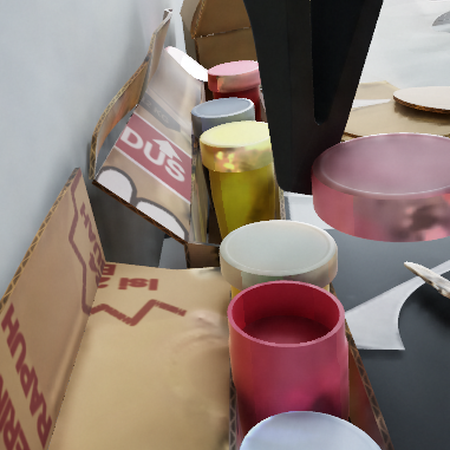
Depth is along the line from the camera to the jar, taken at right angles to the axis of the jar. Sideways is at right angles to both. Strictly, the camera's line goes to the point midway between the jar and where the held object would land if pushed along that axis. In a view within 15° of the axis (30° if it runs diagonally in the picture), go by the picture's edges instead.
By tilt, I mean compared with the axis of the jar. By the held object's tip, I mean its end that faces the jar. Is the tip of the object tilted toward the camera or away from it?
away
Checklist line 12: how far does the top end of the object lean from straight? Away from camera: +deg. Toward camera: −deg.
-2.3°
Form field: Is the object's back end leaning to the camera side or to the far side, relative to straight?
The back end leans 2.3° to the camera side.
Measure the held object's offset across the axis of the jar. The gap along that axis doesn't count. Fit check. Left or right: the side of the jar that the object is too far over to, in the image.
Right
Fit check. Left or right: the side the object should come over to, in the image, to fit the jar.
Left
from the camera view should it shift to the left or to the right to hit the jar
to the left
